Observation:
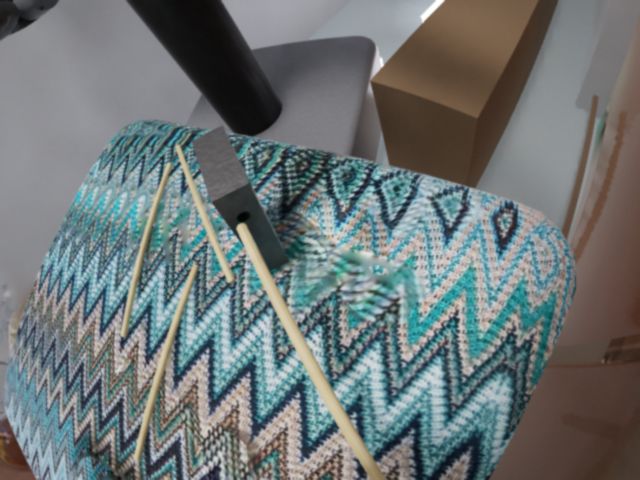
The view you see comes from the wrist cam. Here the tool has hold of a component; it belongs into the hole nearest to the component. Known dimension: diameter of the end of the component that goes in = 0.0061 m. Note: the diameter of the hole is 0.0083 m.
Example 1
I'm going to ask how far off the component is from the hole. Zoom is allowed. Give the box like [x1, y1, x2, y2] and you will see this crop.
[180, 190, 280, 290]
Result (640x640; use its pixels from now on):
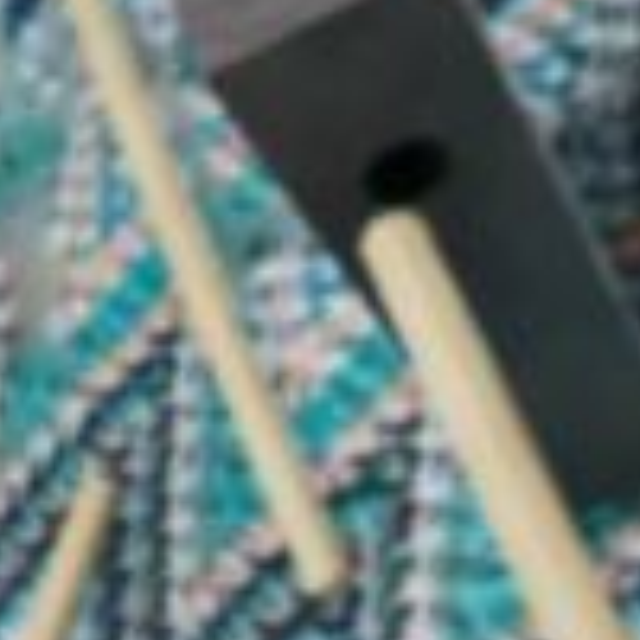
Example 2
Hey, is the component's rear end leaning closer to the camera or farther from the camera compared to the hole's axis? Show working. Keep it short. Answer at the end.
If it were straight, the component would be seen about 54° from end-on
It's seen about 63° from end-on
Its rear end leans 63 - 54 = 9° farther from the camera, so its leading end points closer to the camera
Answer: farther
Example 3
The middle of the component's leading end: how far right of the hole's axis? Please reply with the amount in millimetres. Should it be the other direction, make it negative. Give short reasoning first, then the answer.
Leading end at (387, 225), hole at (407, 172)
Gap along the axis ≈ 6.1 mm
Pushed straight in, it lands at (366, 174)
Its miss has a component of 38.3 px left
Scale that way ≈ 11.19 px/mm
Offset = 38.3 / 11.19 = 3.4 mm
Answer: -3.4
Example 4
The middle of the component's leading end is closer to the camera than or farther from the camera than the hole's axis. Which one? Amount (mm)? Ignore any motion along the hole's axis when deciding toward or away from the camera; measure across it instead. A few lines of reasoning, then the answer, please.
Leading end at (387, 225), hole at (407, 172)
Gap along the axis ≈ 6.1 mm
Pushed straight in, it lands at (366, 174)
Its miss has a component of 14.7 px closer to the camera
Scale that way ≈ 6.84 px/mm
Offset = 14.7 / 6.84 = 2.1 mm
Answer: 2.1 mm closer
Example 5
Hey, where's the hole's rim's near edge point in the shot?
(396, 145)
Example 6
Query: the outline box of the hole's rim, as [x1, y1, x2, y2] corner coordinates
[363, 140, 451, 204]
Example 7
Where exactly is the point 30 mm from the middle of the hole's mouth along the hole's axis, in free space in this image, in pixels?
(523, 441)
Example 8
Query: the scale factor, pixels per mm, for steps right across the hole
11.1
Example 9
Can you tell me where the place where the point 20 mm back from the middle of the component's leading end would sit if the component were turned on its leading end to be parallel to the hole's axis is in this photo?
(463, 408)
